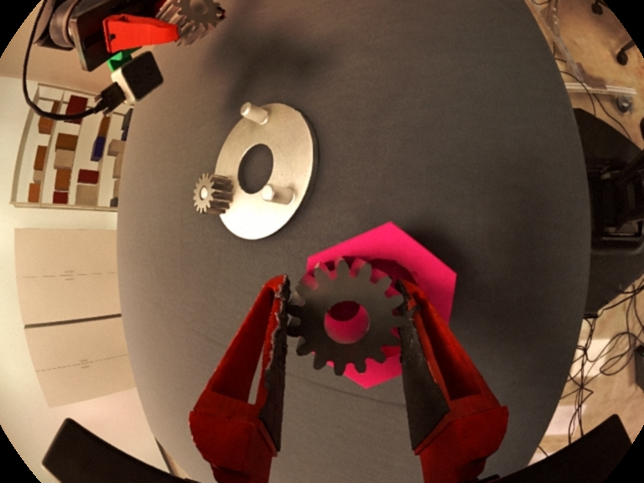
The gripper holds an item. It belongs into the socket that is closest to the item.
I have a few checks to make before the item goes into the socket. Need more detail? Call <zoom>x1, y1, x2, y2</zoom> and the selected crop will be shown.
<zoom>240, 150, 530, 440</zoom>
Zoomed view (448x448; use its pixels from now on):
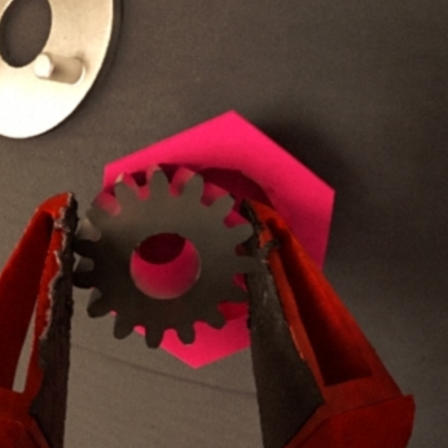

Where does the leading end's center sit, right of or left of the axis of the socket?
left

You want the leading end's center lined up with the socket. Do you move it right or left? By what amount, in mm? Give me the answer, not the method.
right, 17 mm

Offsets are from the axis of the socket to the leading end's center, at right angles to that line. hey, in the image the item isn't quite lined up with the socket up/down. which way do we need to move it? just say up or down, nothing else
down

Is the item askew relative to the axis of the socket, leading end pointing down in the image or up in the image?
up

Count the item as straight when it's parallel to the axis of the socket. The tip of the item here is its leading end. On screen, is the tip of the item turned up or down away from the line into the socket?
up

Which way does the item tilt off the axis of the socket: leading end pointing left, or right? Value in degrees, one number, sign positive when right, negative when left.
-3

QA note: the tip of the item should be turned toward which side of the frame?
Right
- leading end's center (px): [158, 238]
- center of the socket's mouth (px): [216, 248]
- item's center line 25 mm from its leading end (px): [165, 265]
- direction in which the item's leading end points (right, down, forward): [0.02, 0.01, 1.00]
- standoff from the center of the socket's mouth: 2 mm
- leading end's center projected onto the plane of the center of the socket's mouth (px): [158, 237]
